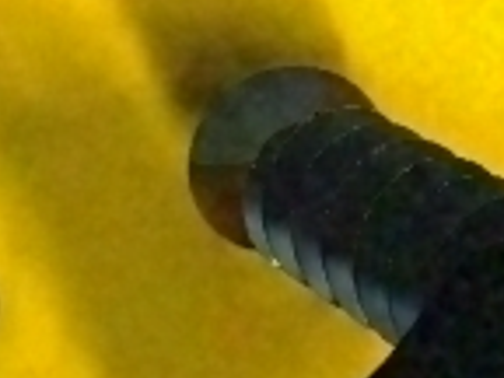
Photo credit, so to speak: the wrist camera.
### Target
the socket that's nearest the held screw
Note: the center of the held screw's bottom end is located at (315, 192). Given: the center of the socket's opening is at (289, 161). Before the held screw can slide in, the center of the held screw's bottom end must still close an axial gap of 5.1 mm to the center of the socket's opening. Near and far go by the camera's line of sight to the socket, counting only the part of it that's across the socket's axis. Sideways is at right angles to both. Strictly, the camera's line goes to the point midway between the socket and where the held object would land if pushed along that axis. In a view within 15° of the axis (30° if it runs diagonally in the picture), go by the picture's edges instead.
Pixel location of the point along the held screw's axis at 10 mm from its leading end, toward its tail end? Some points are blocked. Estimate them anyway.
(390, 237)
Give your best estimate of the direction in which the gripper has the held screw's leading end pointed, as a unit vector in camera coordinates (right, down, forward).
[-0.53, -0.22, 0.82]
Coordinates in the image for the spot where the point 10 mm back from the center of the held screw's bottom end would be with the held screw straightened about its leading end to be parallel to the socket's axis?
(350, 257)
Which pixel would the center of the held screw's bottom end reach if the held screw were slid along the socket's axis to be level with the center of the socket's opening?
(298, 161)
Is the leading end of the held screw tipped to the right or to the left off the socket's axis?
Left
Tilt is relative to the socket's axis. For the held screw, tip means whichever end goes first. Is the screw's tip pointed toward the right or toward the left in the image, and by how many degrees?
Toward the left, 16°
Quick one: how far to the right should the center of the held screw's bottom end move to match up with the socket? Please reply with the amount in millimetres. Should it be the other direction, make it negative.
-0.5
